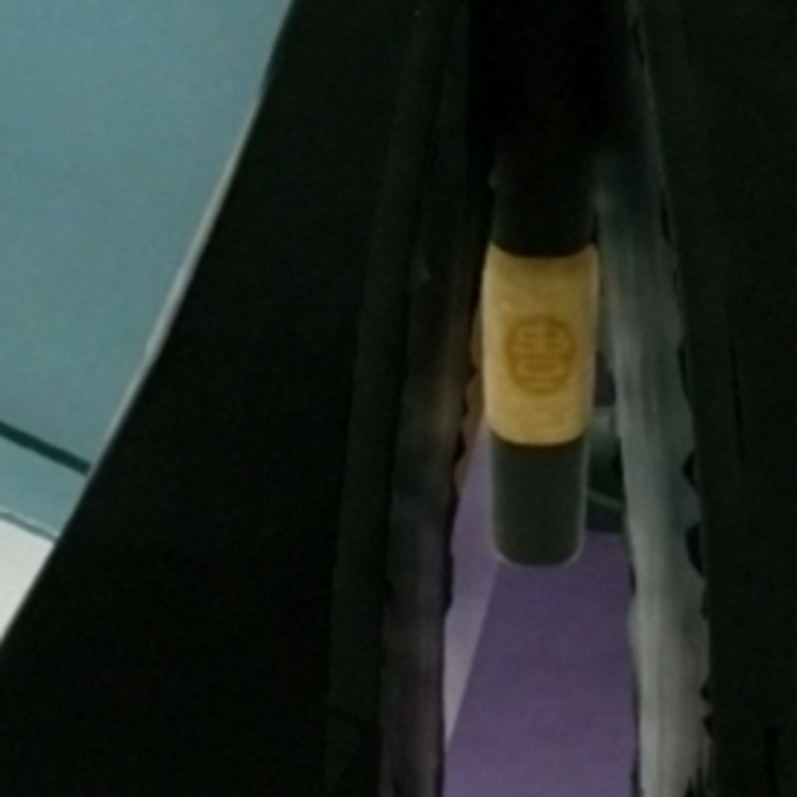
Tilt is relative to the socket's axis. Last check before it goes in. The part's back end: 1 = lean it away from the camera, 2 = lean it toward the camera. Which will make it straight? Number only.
1
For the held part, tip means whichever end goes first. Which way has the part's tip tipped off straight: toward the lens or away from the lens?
Away from the lens, by 20°.
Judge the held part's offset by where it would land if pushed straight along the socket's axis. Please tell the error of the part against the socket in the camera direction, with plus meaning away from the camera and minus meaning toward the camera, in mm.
-15.1 mm
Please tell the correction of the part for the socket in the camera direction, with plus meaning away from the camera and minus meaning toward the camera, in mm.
+15.1 mm
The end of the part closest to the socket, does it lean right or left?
It leans right.
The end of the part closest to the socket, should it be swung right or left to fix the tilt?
It should be swung left.
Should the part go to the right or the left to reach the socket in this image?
The right
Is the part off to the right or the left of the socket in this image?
The left
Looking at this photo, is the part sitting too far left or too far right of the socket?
It's sitting too far left.
